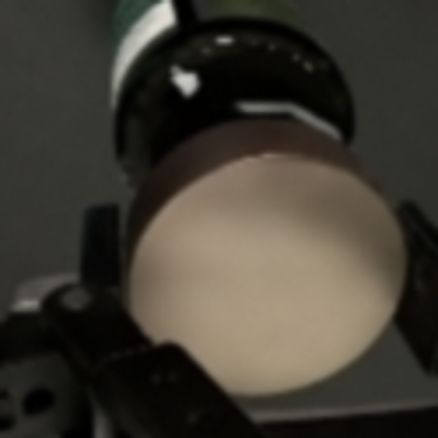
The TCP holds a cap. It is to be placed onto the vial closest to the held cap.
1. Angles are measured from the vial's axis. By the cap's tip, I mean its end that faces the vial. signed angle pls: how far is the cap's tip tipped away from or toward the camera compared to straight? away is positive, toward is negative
+5°
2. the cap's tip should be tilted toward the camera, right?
yes
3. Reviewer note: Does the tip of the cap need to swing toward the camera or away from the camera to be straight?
The tip needs to swing 5° toward the camera.
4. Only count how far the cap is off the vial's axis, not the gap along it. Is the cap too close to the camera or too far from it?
Too close
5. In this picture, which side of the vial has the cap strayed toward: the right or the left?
It has strayed toward the left.
